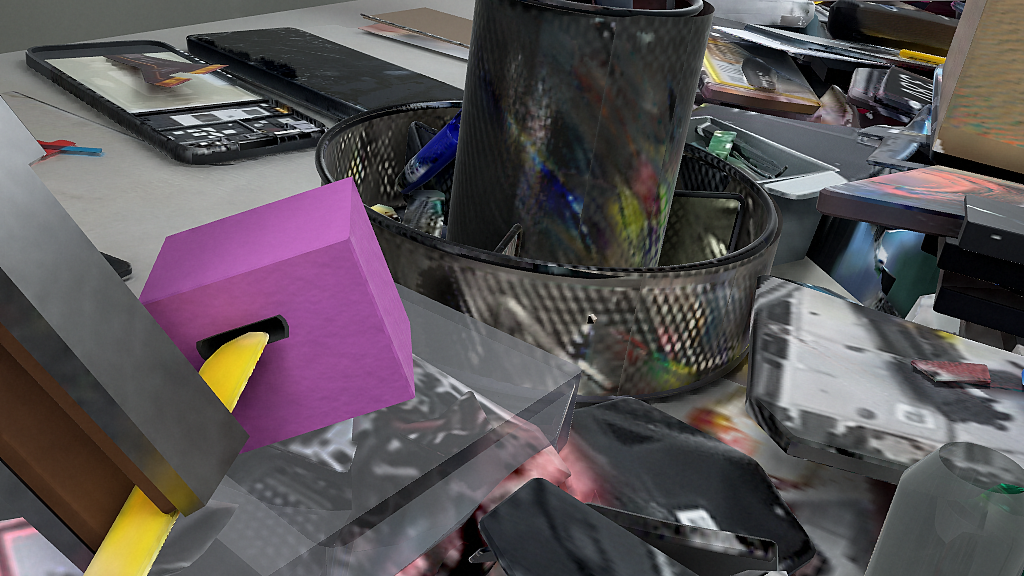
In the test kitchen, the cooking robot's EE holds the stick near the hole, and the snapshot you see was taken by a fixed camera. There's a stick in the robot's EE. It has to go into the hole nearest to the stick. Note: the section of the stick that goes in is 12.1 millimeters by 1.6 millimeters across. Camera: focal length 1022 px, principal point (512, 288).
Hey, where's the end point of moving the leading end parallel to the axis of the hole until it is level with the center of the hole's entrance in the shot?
(245, 336)
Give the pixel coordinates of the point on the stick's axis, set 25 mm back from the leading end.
(196, 424)
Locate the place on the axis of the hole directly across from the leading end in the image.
(243, 338)
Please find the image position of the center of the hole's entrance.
(243, 338)
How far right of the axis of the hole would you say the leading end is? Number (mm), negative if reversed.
0.3
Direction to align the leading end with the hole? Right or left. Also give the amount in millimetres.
0.3 mm left
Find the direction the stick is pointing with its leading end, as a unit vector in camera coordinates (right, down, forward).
[0.07, -0.50, 0.86]
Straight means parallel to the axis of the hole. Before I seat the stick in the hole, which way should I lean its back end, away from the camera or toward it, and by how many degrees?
Toward the camera, by 6.6 degrees.
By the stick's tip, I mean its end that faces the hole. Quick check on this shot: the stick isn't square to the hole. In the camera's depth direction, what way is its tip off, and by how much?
Toward the camera, 6.6°
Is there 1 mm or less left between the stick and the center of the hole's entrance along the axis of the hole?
Yes
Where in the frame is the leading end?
(245, 336)
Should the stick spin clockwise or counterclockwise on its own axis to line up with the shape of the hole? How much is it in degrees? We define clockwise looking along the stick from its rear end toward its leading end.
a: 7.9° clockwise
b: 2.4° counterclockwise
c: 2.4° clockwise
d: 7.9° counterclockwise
a
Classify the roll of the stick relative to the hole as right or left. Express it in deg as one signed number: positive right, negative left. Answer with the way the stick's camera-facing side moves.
-7.9
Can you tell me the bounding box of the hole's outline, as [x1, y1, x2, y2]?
[200, 317, 284, 360]
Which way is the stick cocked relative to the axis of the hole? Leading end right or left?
Right
